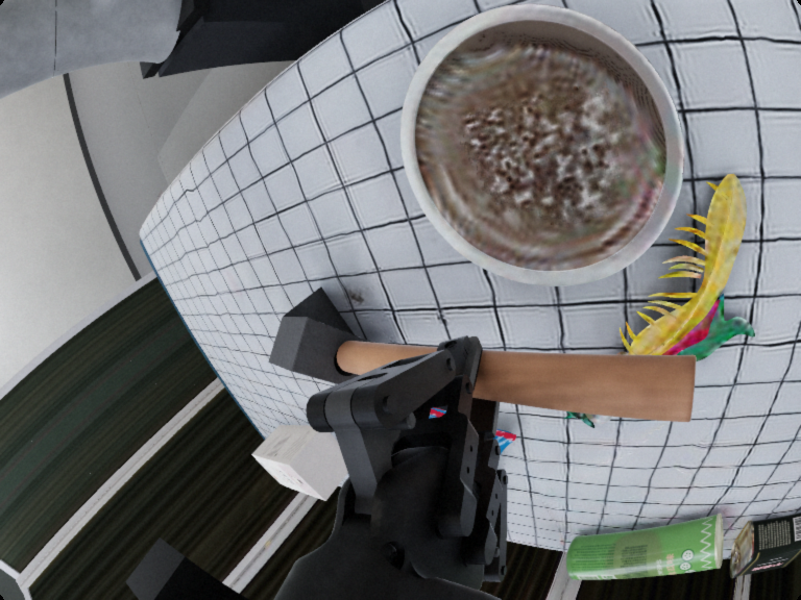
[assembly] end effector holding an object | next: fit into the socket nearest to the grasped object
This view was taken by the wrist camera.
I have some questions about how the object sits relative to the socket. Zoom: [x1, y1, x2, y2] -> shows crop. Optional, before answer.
[300, 300, 410, 410]
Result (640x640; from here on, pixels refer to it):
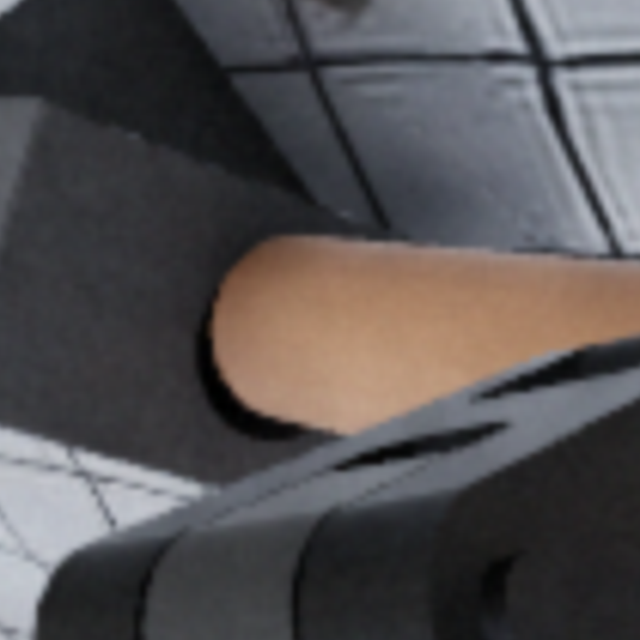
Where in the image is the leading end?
(290, 326)
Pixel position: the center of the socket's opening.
(279, 348)
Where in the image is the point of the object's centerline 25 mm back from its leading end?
(390, 342)
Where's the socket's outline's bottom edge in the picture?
(261, 440)
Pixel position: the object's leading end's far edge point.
(365, 341)
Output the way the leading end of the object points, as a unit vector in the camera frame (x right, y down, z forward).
[-0.65, 0.05, 0.76]
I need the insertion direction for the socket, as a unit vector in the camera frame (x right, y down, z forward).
[-0.65, 0.03, 0.76]
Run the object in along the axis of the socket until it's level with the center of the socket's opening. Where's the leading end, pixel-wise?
(285, 325)
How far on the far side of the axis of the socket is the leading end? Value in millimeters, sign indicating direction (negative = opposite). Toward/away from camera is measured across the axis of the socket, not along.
0
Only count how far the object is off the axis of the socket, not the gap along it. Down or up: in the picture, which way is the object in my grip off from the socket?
up
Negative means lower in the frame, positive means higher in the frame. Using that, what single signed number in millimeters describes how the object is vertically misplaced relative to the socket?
+3 mm
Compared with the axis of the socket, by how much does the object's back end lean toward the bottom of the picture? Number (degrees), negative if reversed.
-1
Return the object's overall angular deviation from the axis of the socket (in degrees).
1
